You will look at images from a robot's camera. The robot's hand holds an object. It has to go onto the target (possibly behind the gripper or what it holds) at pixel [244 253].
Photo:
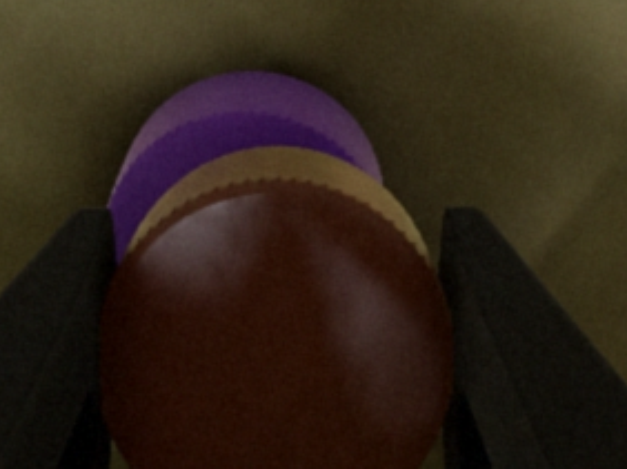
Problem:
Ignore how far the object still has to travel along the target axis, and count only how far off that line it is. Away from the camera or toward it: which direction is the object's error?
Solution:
Toward the camera.

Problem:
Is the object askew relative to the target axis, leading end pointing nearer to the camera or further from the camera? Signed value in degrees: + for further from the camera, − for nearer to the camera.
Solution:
10

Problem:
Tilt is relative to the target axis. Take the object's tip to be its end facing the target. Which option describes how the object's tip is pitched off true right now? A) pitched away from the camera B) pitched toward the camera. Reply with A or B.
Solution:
A
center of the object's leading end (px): [277, 303]
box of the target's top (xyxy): [101, 114, 388, 386]
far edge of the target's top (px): [232, 387]
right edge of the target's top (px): [389, 266]
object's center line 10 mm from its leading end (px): [276, 336]
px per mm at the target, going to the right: 9.3
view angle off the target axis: 24°
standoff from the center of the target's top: 18.8 mm
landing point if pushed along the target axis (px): [282, 225]
